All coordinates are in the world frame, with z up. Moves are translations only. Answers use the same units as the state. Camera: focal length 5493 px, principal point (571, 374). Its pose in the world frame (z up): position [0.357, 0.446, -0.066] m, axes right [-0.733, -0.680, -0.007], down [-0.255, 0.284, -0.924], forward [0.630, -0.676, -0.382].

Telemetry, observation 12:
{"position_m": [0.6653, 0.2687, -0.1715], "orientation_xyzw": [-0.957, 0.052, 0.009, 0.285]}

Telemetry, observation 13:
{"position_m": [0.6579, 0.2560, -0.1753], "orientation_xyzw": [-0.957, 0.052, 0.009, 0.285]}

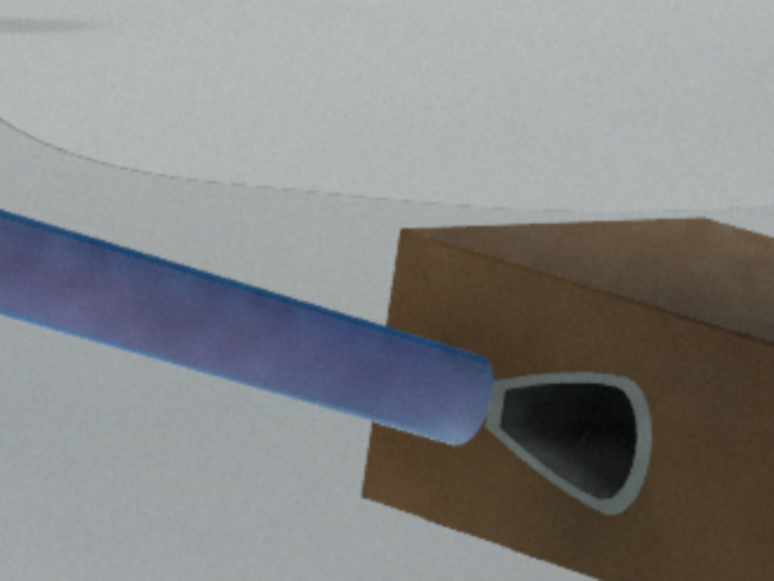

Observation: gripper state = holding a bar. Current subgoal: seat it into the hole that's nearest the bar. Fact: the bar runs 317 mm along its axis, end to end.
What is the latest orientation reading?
[-0.957, 0.052, 0.009, 0.285]

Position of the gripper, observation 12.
[0.6653, 0.2687, -0.1715]

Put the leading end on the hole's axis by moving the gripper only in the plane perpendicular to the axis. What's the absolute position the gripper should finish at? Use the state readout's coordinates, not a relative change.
[0.6580, 0.2571, -0.1796]

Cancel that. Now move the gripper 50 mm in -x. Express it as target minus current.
[-0.0500, 0.0000, 0.0000]
